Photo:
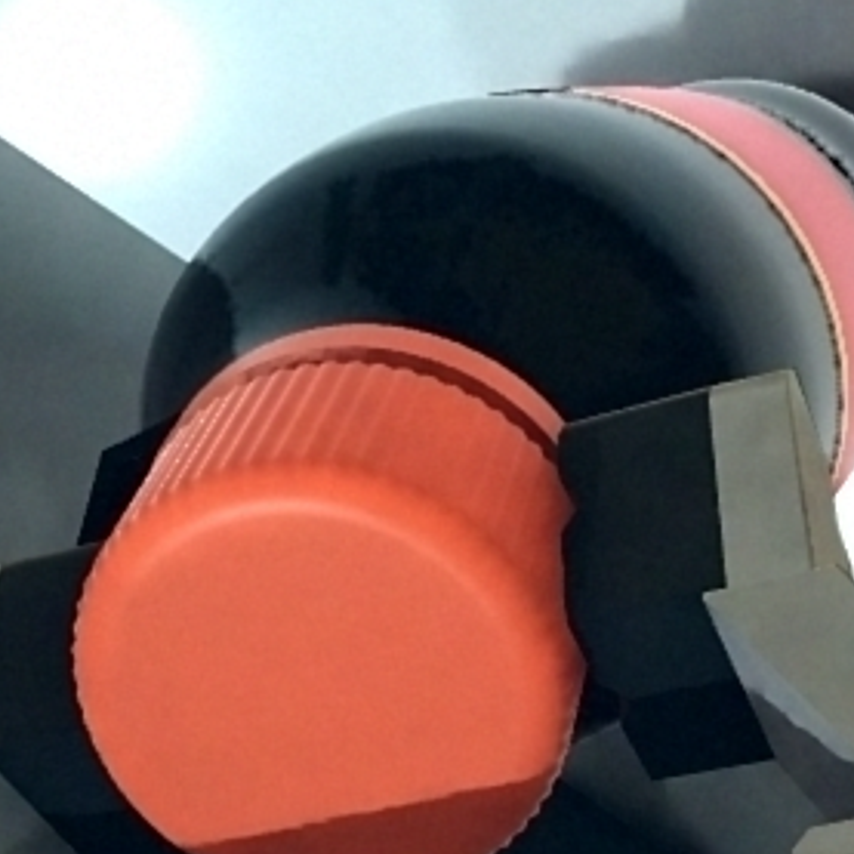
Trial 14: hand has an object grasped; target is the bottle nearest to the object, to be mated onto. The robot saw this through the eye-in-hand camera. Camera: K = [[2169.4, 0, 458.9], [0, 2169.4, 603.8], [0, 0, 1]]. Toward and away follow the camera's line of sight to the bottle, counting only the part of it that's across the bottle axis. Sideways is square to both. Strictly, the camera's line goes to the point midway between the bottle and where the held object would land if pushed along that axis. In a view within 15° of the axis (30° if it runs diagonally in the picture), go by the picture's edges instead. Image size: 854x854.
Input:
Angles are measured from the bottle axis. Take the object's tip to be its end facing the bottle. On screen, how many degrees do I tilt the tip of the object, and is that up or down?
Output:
15°, down
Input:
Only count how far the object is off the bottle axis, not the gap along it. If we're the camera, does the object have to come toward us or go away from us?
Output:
away from us
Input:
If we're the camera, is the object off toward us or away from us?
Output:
toward us
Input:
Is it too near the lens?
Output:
Yes
